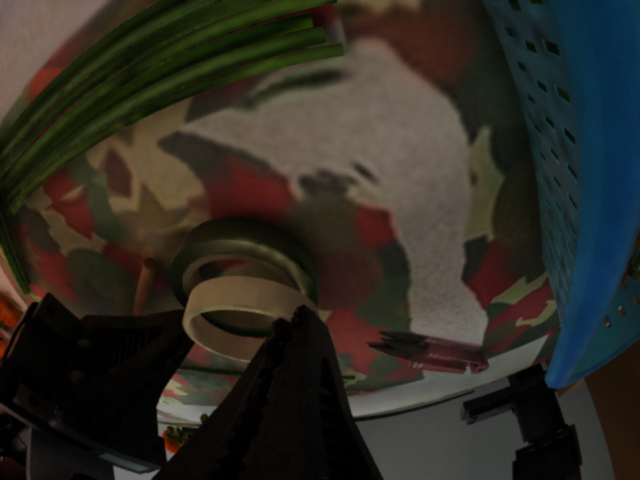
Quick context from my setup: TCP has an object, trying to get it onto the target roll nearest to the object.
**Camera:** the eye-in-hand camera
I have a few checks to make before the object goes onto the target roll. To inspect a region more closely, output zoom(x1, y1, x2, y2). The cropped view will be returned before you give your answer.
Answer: zoom(100, 80, 410, 390)
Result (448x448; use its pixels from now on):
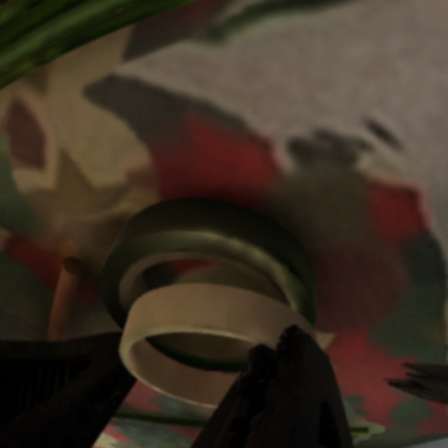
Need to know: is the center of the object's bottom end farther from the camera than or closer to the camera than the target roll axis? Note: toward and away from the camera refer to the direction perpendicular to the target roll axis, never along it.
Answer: closer
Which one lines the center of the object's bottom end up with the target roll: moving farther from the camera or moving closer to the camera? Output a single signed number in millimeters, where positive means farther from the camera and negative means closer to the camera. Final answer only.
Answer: 4
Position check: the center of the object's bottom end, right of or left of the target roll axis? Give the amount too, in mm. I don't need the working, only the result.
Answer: 6 mm right
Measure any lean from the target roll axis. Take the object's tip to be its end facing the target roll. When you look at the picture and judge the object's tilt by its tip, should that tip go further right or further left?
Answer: The tip should go further right.
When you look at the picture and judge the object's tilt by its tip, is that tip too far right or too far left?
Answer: The tip is too far left.
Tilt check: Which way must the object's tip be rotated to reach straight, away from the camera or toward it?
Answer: The tip must be rotated 5.8° away from the camera.
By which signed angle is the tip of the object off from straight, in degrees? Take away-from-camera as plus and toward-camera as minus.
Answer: -5.8°
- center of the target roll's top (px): (204, 316)
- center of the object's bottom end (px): (221, 340)
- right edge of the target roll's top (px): (313, 338)
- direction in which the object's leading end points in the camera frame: [0.00, -0.72, 0.70]
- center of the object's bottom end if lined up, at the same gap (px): (198, 342)
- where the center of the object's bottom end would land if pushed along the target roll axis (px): (226, 313)
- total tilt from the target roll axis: 6.0 degrees
